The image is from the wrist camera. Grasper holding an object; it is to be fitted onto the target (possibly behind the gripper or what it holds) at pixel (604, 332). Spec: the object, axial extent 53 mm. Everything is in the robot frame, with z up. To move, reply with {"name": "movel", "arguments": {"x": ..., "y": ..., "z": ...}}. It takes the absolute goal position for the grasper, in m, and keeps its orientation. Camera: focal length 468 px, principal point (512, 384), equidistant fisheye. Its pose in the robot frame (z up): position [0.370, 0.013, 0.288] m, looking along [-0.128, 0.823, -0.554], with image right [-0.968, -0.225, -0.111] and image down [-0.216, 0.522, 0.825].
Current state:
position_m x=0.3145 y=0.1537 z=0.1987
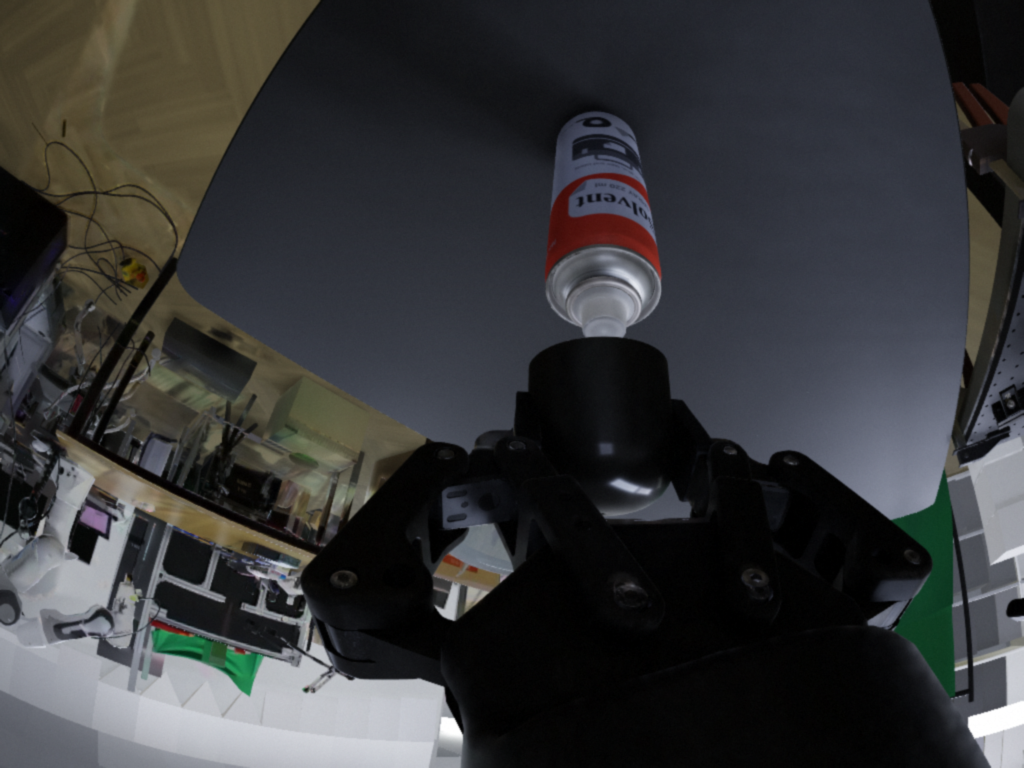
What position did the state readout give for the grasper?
x=0.3145 y=0.1537 z=0.1987
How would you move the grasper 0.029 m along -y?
{"name": "movel", "arguments": {"x": 0.3145, "y": 0.1247, "z": 0.1987}}
